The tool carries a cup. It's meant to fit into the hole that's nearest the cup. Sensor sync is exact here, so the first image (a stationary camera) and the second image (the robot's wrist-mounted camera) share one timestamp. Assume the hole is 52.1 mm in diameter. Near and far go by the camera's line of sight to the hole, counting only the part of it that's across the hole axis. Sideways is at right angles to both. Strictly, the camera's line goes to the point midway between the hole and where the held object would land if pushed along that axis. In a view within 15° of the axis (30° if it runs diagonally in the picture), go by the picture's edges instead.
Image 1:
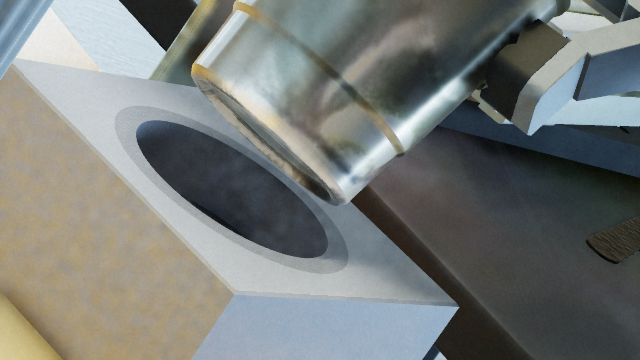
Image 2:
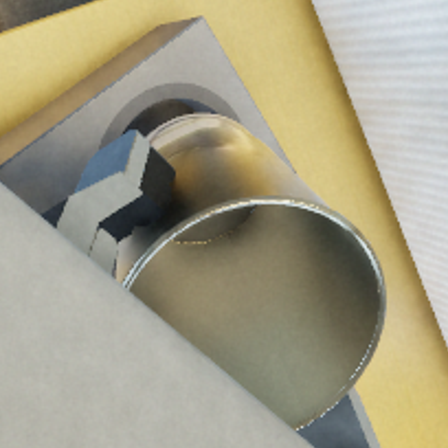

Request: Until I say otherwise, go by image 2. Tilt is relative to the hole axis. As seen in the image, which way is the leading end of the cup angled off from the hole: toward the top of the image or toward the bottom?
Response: top

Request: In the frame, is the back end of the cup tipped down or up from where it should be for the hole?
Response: down

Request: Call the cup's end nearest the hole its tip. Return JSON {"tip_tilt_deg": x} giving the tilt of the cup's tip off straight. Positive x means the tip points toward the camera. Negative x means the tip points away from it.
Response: {"tip_tilt_deg": -11}

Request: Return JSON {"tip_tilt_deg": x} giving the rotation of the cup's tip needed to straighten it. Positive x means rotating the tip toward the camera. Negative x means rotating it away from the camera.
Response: {"tip_tilt_deg": 11}
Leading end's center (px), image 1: (263, 140)
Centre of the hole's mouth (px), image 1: (232, 188)
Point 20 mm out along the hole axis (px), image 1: (278, 118)
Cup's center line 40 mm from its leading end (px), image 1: (378, 13)
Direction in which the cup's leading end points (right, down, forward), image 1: [-0.66, 0.74, -0.12]
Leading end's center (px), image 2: (196, 177)
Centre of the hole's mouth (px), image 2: (178, 170)
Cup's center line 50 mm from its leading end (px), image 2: (230, 269)
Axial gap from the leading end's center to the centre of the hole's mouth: 14 mm
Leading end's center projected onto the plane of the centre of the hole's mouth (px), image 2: (178, 172)
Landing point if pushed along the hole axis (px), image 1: (233, 187)

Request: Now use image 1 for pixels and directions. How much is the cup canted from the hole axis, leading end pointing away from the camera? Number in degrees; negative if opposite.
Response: -24

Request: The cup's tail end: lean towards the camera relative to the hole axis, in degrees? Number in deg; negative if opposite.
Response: -24
